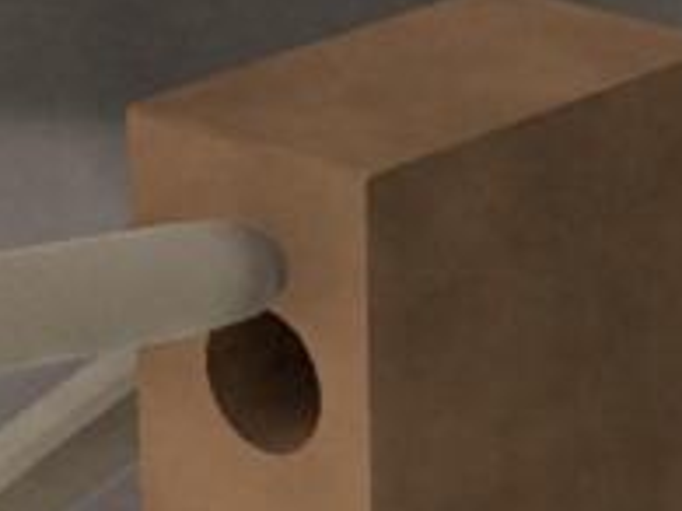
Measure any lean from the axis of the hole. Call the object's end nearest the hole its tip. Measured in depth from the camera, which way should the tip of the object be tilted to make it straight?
Toward the camera

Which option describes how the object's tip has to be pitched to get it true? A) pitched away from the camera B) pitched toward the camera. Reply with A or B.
B

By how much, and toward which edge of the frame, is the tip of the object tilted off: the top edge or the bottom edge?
7° toward the bottom edge

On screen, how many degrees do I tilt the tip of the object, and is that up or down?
7°, up

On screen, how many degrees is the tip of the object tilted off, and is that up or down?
7°, down

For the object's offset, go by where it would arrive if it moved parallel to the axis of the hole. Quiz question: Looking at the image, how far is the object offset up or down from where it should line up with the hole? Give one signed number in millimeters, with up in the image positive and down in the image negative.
+6.9 mm

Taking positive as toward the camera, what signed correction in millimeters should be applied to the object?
-5.5 mm
